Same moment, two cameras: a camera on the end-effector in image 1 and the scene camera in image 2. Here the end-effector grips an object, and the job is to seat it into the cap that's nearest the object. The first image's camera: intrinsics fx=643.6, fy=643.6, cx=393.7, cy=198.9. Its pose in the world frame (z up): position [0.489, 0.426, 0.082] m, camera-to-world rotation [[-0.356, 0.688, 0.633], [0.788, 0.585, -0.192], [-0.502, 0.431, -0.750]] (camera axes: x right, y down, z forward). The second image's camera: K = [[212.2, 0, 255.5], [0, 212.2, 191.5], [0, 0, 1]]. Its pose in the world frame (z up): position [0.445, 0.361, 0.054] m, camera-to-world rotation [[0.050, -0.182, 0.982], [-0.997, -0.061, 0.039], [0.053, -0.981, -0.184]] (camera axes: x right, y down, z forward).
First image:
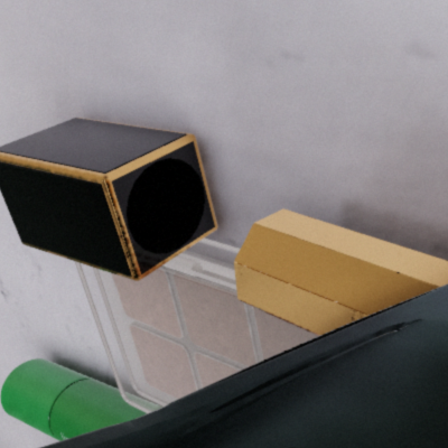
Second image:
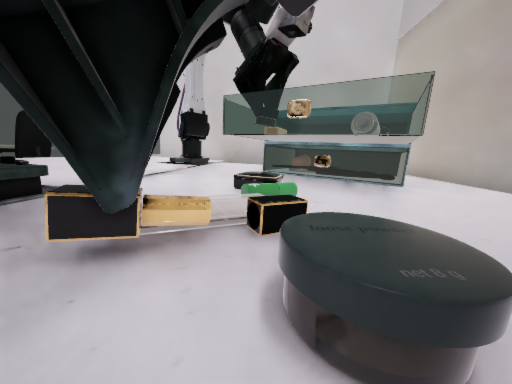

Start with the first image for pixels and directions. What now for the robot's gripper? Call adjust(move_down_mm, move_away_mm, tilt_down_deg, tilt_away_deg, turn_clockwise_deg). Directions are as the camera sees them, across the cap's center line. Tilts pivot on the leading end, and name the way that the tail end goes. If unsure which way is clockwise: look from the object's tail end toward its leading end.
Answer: adjust(-4.9, 3.7, -5, 2, 0)

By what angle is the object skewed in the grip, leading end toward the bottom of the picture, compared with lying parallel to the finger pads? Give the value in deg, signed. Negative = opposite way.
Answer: 1

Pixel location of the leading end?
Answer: (272, 260)

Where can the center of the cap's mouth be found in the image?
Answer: (167, 206)

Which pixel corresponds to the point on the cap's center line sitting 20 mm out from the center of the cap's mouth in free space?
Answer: (244, 223)

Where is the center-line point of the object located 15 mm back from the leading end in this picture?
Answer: (344, 287)

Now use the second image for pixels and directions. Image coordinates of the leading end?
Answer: (207, 210)

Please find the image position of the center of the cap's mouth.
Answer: (253, 215)

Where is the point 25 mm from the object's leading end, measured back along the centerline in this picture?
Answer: (163, 210)

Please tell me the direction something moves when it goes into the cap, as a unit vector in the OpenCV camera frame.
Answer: [0.88, -0.04, 0.47]

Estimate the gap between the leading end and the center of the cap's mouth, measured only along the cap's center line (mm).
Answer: 31.1

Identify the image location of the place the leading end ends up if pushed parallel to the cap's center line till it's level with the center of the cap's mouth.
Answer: (252, 206)

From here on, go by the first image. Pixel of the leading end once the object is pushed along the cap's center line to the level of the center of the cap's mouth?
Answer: (145, 227)
